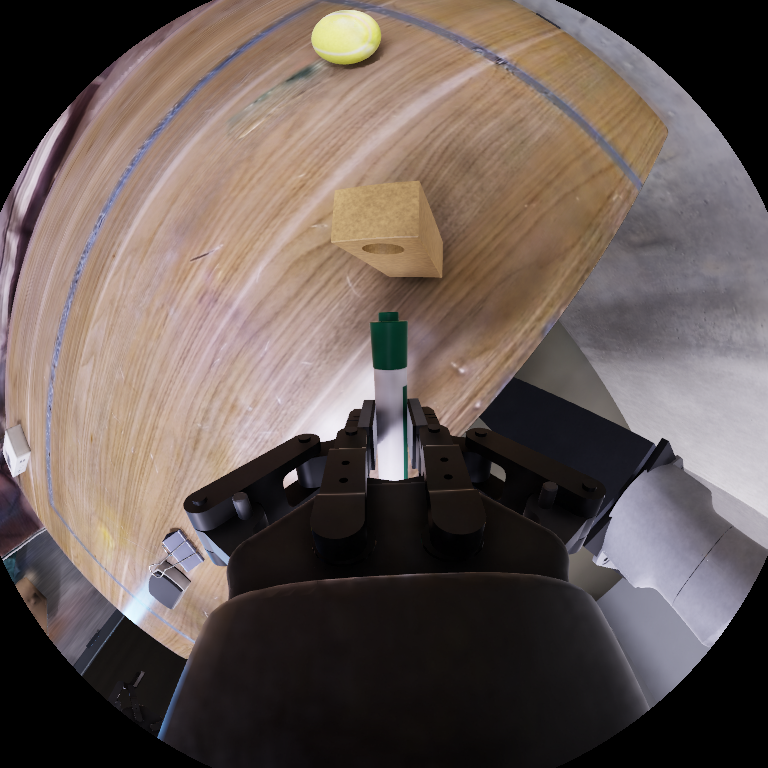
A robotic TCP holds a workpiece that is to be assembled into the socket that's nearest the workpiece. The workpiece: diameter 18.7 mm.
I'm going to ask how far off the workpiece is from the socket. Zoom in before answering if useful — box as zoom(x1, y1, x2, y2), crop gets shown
zoom(300, 180, 560, 440)
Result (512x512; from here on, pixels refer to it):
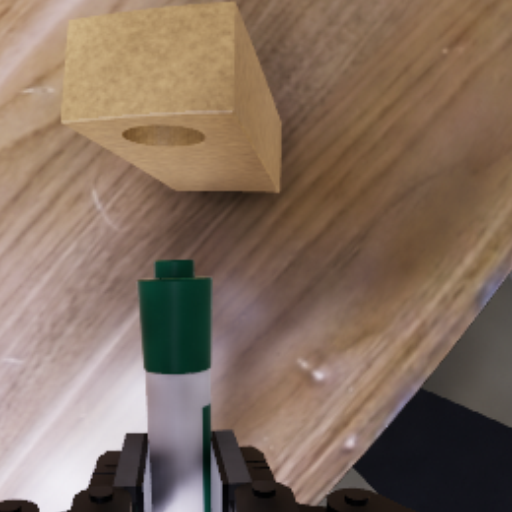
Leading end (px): [174, 260]
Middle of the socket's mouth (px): [163, 136]
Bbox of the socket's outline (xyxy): [122, 124, 205, 146]
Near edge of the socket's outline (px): [163, 124]
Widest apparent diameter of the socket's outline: 84 px
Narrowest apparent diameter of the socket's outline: 21 px
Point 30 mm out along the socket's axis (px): [159, 253]
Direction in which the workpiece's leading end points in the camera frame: [-0.04, -0.97, -0.25]
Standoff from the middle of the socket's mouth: 31.4 mm
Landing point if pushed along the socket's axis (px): [178, 137]
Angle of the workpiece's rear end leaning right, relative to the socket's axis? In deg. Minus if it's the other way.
4
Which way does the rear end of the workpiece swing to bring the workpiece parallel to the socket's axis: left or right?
Left
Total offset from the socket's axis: 3.7 mm
